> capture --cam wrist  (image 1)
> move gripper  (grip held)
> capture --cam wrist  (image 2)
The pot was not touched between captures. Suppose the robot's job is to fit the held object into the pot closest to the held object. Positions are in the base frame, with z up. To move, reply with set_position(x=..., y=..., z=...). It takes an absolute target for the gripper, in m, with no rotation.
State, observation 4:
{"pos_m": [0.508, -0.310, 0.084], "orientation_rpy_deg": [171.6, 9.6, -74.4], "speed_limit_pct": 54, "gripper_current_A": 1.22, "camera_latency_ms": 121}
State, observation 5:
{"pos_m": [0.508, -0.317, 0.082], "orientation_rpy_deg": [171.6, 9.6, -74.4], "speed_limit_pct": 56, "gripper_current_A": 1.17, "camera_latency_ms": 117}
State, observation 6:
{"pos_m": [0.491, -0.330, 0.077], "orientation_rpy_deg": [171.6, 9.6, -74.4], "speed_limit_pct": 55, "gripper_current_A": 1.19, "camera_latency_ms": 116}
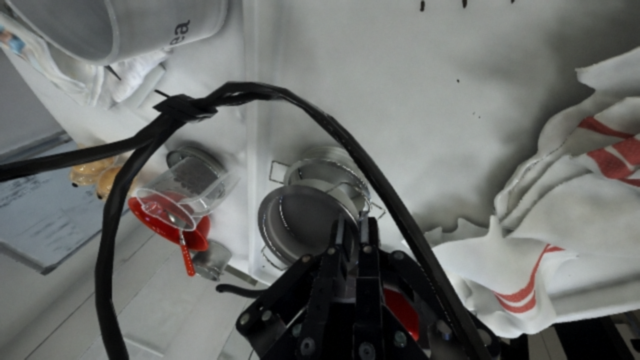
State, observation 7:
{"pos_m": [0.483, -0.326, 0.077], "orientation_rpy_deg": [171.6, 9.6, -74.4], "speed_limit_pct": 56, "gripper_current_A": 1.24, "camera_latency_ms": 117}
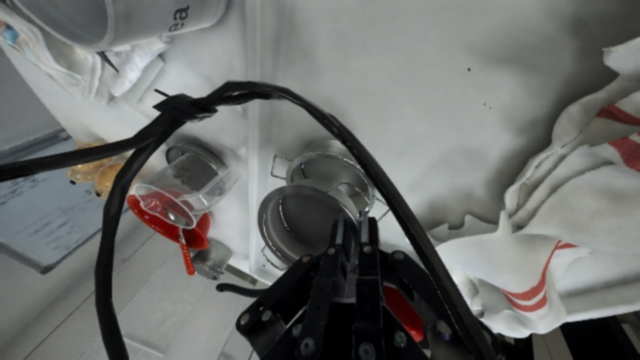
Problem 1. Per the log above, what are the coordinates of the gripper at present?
[0.483, -0.326, 0.077]
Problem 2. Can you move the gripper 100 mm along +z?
set_position(x=0.483, y=-0.326, z=0.177)
